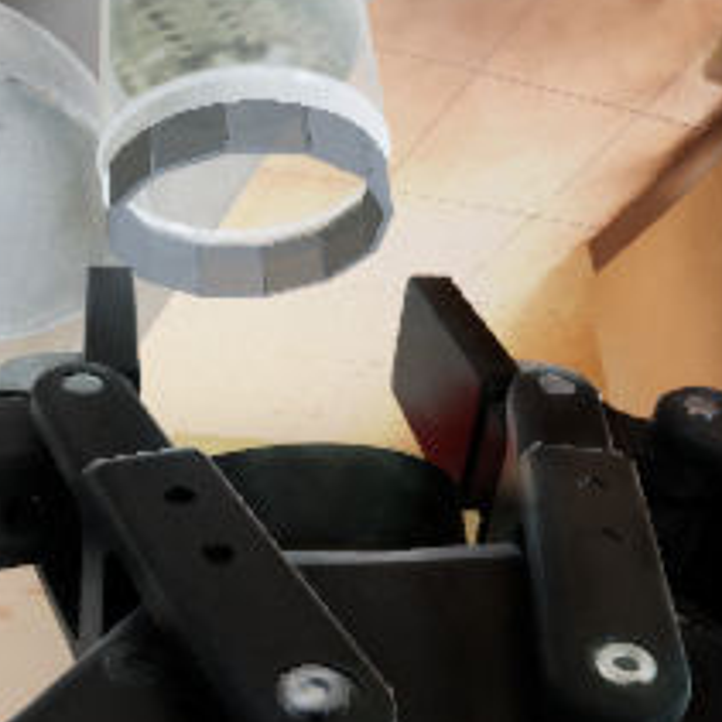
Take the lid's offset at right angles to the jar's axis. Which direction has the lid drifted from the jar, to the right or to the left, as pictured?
It has drifted to the right.

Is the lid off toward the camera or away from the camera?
away from the camera

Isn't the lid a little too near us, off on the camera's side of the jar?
No

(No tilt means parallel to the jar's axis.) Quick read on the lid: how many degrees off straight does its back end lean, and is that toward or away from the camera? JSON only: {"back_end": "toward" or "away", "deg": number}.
{"back_end": "toward", "deg": 7.3}

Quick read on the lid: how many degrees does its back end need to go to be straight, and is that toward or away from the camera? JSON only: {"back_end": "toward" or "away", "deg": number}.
{"back_end": "away", "deg": 7.3}
